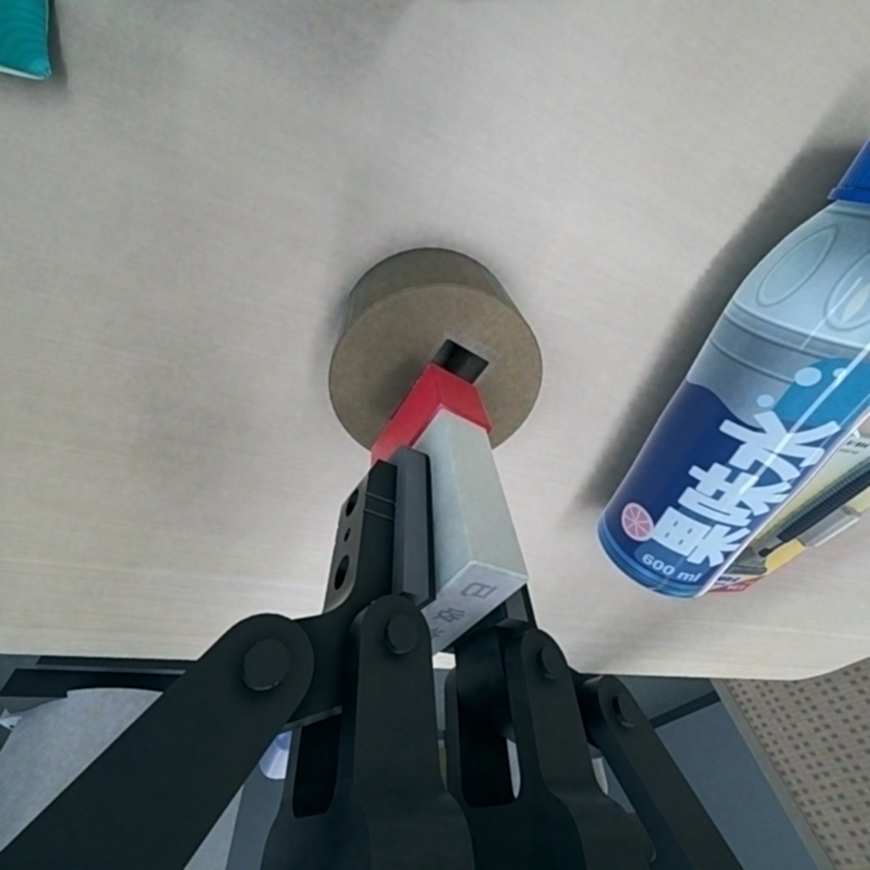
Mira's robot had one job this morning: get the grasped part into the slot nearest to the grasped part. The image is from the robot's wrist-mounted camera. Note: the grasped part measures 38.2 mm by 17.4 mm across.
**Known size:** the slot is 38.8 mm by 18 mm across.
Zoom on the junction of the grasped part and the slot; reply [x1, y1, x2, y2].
[180, 310, 620, 750]
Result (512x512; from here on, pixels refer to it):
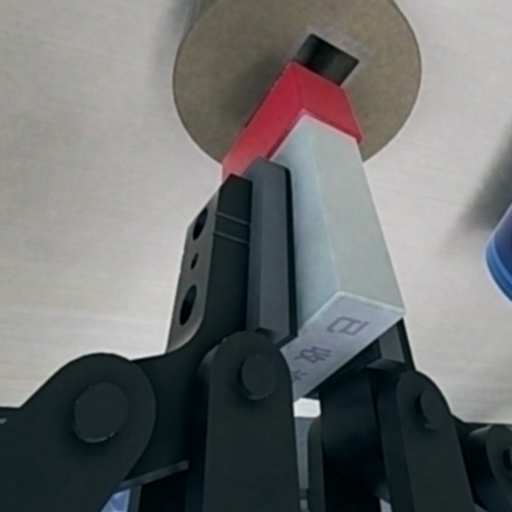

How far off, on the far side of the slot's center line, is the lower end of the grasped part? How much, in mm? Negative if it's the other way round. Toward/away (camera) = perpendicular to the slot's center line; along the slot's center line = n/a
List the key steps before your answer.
Leading end at [280, 128], slot at [299, 95]
Gap along the axis ≈ 17.1 mm
Pushed straight in, it lands at [276, 94]
Its miss has a component of 4.7 px to the near side
Scale that way ≈ 2.7 px/mm
Offset = 4.7 / 2.7 = 1.7 mm
Answer: -1.7

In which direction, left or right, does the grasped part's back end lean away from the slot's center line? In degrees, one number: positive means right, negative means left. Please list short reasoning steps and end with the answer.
Leading end at [280, 128]
50 mm back along its center line: [303, 280]
If it were straight, that would be at [298, 286]
The difference has a component of 5.8 px right
At about 5.22 px/mm, that's 5.8 / 5.22 = 1.1 mm
Its back end leans asin(1.1 / 50) = 1° that way, so its leading end points left
Answer: 1

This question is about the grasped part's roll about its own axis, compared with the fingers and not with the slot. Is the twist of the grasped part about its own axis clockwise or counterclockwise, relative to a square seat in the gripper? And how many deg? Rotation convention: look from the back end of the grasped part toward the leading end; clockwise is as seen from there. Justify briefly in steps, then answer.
Across its leading end, its midline runs from [253, 115] to [306, 140]
Square in the fingers, that would run from [253, 115] to [306, 140]
So it's rolled about 0°
Answer: 0°

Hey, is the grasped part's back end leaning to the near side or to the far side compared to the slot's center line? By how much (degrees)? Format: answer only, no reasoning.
2° to the near side

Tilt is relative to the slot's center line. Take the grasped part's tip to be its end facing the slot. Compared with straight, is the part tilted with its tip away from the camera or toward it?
It's tilted with its tip away from the camera.

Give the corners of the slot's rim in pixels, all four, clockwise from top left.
[311, 32], [360, 60], [290, 148], [243, 128]

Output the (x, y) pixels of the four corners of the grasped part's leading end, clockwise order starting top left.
[291, 60], [345, 89], [272, 184], [220, 163]

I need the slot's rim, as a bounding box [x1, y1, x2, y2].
[243, 32, 360, 148]

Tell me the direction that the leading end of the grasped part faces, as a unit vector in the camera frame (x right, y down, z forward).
[-0.11, -0.61, 0.79]

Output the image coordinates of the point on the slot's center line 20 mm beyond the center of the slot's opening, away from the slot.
[307, 136]
